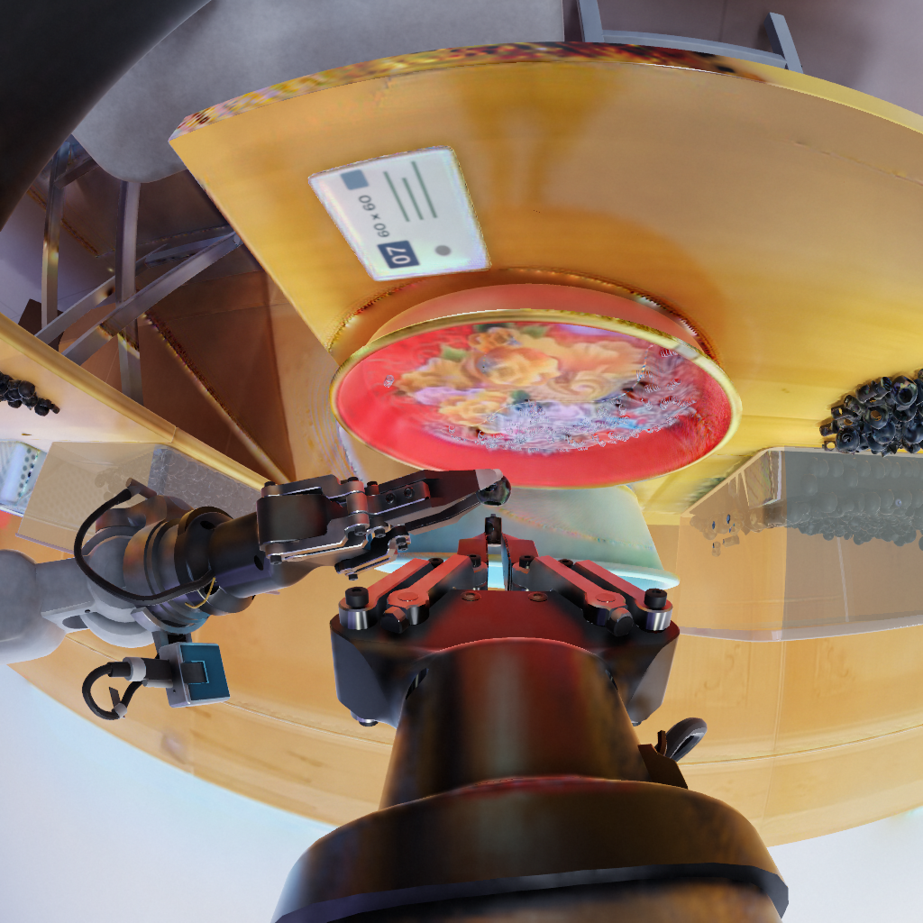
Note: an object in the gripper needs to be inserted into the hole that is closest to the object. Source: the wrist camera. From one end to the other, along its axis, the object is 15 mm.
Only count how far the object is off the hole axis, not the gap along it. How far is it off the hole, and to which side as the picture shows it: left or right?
0.8 mm to the right

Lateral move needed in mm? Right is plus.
-0.8 mm

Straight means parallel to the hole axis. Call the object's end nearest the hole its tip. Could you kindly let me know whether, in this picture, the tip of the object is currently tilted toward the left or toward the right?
The tip is tilted toward the left.
